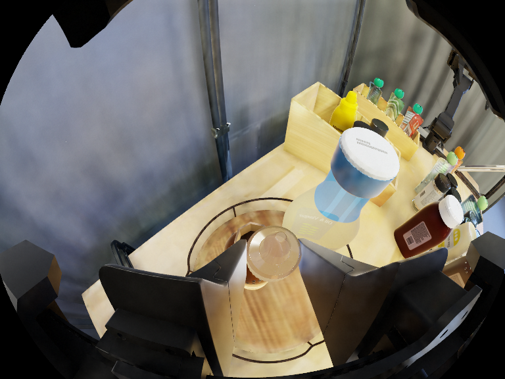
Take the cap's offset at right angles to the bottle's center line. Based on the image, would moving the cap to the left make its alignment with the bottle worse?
No

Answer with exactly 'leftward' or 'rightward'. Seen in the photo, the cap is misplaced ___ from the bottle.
rightward

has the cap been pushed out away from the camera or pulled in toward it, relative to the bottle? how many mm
pulled in toward the camera, 11.1 mm

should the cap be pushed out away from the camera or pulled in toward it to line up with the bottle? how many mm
pushed out away from the camera, 11.1 mm

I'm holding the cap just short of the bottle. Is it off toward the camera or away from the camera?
It's off toward the camera.
